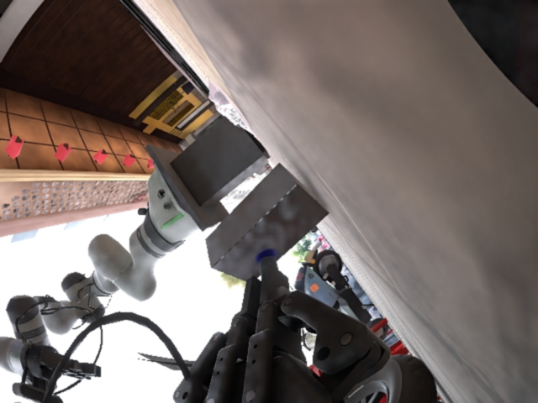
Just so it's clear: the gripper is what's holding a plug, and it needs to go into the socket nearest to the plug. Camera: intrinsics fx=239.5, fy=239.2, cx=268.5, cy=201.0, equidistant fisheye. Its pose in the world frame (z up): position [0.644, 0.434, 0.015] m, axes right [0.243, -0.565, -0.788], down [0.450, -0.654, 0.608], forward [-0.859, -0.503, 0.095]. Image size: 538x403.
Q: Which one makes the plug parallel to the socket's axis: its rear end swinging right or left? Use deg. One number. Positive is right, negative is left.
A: +11

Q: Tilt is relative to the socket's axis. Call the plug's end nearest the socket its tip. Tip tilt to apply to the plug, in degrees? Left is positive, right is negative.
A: +11°

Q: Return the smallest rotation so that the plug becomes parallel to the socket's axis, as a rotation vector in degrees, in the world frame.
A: [1, 9, -7]

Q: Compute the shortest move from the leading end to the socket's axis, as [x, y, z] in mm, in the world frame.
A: [0.2, 1.4, -0.8]

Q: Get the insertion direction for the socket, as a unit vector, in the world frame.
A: [-0.99, 0.15, 0.00]
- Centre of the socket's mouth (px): [266, 256]
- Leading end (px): [267, 260]
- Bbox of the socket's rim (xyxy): [257, 249, 275, 263]
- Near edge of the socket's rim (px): [263, 250]
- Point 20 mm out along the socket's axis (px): [274, 274]
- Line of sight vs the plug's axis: 48 degrees
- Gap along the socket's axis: 3.0 mm
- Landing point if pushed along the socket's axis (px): [266, 257]
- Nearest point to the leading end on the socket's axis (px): [267, 259]
